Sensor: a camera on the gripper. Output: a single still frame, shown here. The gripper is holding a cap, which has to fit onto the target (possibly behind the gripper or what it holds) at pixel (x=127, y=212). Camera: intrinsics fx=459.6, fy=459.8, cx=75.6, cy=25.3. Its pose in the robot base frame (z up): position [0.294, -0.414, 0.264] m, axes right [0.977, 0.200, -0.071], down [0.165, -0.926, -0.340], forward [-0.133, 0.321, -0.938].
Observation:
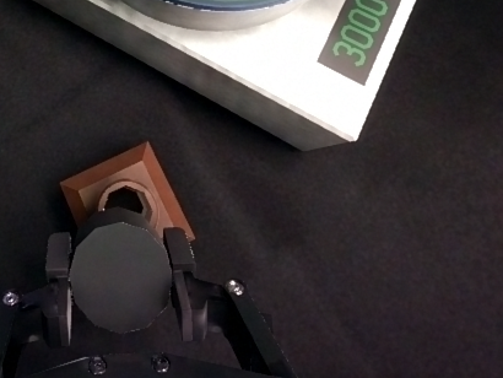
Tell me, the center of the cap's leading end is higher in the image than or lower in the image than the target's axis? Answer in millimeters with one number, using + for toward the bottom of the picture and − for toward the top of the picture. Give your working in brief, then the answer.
Leading end at (117, 254), target at (127, 212)
Gap along the axis ≈ 5.8 mm
Pushed straight on, it lands at (117, 252)
Its miss has a component of 40.9 px toward the bottom of the picture
Scale that way ≈ 2.74 px/mm
Offset = 40.9 / 2.74 = 14.9 mm
=> 14.9
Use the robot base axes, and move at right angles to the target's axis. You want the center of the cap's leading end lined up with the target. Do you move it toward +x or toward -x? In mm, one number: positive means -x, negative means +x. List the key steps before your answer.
Move to the right ≈ 4.6 mm, along [0.98, 0.20, 0.00]
Move toward the bottom of the picture ≈ -14.9 mm, along [0.20, -0.98, 0.00]
x: 4.6 × 0.98 + -14.9 × 0.2 = 1.5 mm
=> -1.5
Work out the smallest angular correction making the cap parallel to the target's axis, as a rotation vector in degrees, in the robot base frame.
[-10, -4, 0]
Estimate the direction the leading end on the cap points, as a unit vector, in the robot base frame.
[-0.07, 0.18, -0.98]
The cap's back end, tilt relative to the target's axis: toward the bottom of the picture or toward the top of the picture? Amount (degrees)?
Down, 11°
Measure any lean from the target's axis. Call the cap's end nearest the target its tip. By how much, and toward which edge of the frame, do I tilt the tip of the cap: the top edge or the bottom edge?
11° toward the bottom edge
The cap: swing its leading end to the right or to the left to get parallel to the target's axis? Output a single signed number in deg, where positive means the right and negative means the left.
2
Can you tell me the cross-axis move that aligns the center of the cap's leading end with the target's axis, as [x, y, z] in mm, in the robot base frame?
[1.5, 15.5, 0.0]
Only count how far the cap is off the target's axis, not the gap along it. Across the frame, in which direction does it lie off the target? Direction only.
left
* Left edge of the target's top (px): (96, 212)
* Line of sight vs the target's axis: 3°
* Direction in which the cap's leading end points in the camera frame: [0.04, 0.16, 0.99]
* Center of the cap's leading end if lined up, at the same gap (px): (127, 212)
